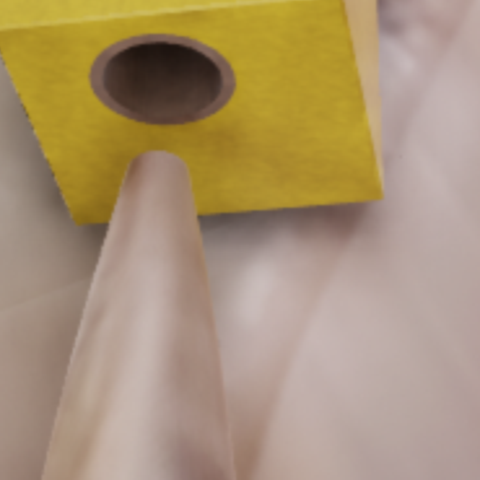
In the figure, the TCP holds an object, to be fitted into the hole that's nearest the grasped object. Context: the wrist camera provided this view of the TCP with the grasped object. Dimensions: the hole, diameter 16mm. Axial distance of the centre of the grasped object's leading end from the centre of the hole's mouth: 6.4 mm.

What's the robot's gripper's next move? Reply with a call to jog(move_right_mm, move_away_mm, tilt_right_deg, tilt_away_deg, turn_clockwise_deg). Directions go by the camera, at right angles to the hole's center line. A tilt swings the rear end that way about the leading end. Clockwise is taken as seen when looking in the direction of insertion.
jog(-0.1, -9.7, 0, 9, 0)
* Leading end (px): (158, 162)
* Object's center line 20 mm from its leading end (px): (151, 275)
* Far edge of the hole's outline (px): (160, 117)
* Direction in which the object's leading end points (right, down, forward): [0.02, -0.68, 0.74]
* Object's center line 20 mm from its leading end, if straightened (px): (150, 288)
